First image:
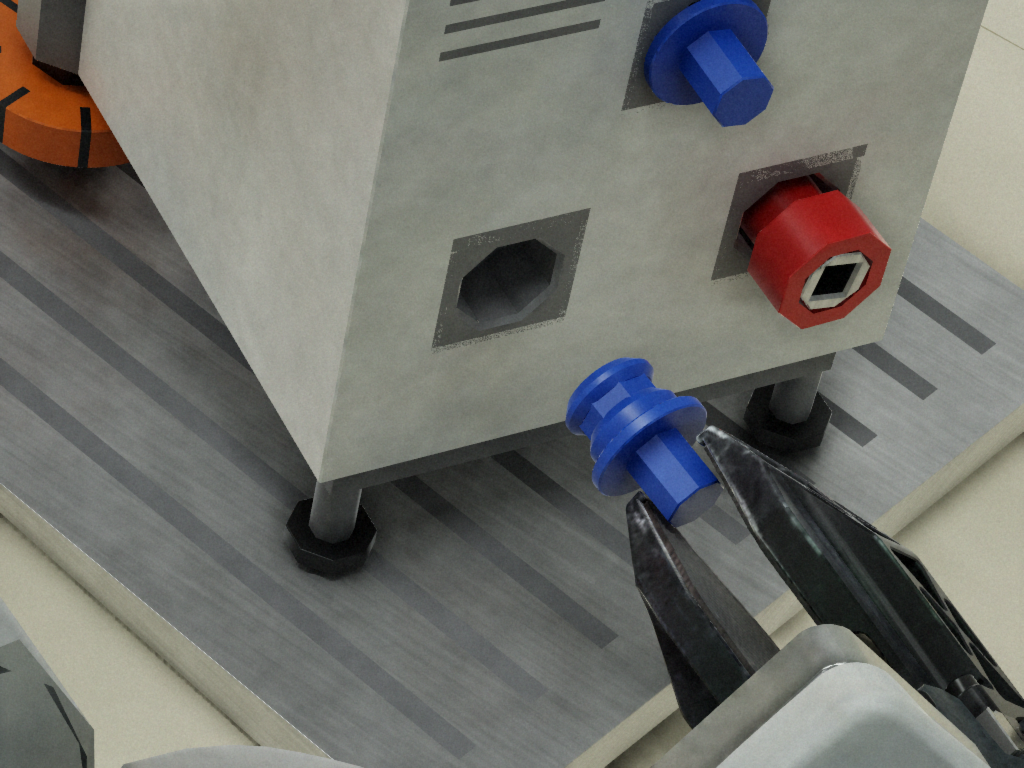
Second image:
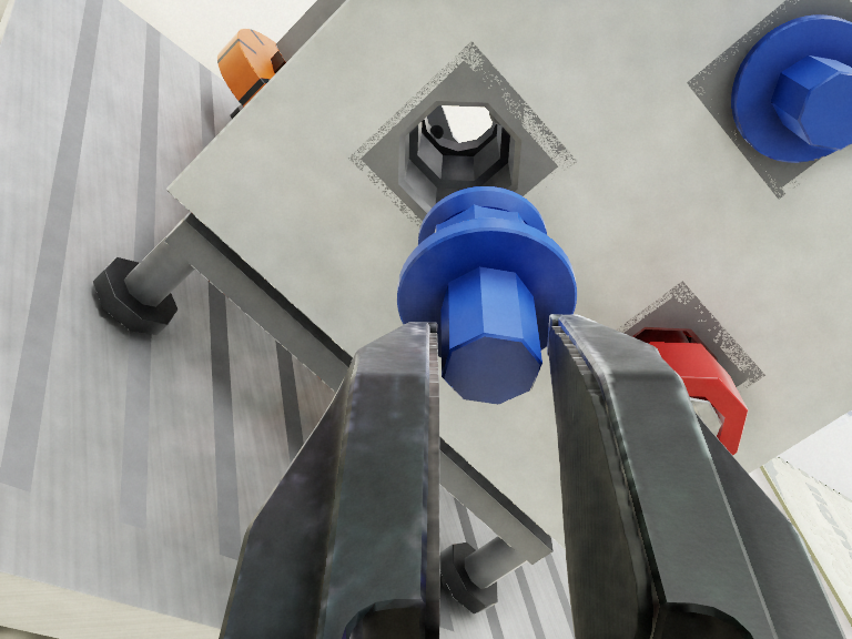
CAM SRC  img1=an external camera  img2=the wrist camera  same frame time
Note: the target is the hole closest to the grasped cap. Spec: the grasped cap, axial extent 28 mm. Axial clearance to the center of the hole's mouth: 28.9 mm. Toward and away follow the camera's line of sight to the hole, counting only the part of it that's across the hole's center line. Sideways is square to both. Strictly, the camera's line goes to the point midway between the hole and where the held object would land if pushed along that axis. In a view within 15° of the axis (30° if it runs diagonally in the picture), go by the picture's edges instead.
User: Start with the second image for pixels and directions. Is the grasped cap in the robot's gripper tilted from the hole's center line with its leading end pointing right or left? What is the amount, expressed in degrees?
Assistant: Left, 1°

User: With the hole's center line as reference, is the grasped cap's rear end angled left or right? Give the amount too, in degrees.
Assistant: Right, 1°

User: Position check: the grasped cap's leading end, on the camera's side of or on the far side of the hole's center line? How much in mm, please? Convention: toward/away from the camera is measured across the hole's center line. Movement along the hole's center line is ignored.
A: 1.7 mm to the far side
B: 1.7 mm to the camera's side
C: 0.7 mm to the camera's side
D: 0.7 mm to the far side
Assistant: A

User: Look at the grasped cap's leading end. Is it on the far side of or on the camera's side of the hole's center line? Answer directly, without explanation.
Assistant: Far side

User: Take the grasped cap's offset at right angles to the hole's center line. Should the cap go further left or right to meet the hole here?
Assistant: left

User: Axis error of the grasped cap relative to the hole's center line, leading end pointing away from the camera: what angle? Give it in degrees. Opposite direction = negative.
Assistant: -13
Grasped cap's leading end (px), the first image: [601, 386]
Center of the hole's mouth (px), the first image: [509, 283]
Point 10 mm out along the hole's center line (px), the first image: [534, 321]
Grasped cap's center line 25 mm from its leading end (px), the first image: [686, 492]
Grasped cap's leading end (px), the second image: [481, 233]
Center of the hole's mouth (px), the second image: [460, 162]
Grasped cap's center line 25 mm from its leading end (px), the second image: [490, 354]
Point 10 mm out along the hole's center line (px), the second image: [459, 180]
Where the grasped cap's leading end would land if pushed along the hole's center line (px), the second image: [478, 171]
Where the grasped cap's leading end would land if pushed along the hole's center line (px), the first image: [527, 273]
